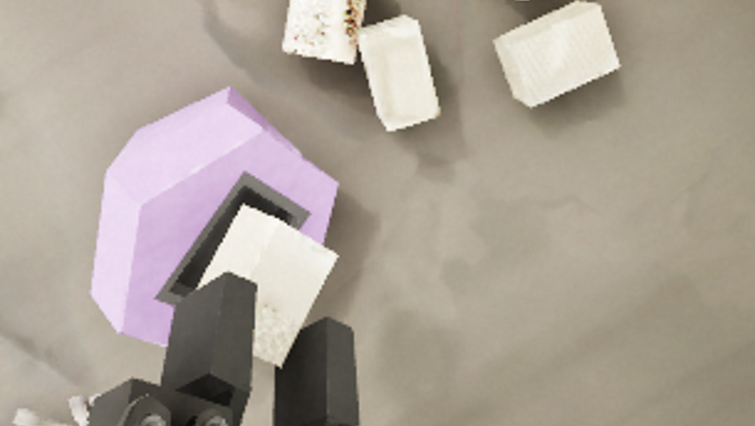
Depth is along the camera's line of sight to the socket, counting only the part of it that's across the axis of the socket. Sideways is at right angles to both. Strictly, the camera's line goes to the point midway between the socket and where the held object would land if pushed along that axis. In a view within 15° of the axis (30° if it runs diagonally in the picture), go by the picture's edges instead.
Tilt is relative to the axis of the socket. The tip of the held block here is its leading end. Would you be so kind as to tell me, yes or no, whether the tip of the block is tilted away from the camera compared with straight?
Yes
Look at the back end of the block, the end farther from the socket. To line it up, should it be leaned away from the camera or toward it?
Away
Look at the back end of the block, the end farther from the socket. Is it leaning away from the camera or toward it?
Toward it
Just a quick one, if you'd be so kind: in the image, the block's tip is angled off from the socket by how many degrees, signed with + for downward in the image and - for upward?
+8°
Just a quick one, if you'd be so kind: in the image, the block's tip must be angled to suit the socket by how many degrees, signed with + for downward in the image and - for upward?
-8°
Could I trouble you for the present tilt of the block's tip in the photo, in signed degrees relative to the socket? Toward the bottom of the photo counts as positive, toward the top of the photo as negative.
+8°
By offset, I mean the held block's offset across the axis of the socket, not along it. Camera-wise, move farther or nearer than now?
Farther
